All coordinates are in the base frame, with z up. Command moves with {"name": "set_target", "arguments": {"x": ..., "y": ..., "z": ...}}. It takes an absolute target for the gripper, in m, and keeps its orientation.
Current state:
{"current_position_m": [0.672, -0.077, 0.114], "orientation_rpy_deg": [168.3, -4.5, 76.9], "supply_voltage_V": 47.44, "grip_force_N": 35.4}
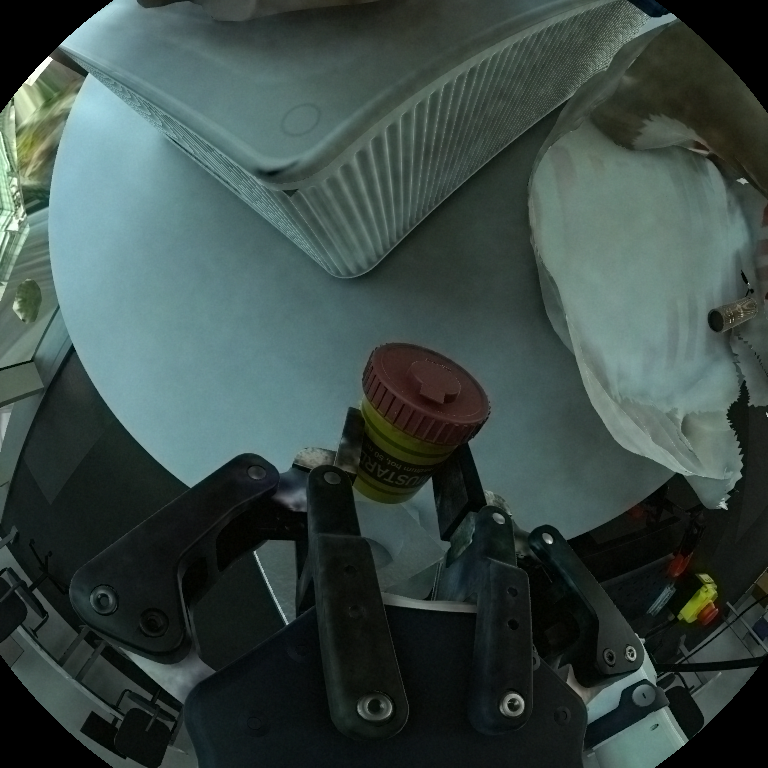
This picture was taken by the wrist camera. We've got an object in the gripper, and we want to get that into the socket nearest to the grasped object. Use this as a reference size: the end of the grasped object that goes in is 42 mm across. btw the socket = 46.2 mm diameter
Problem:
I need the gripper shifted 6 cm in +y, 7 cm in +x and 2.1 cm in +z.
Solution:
{"name": "set_target", "arguments": {"x": 0.742, "y": -0.017, "z": 0.135}}
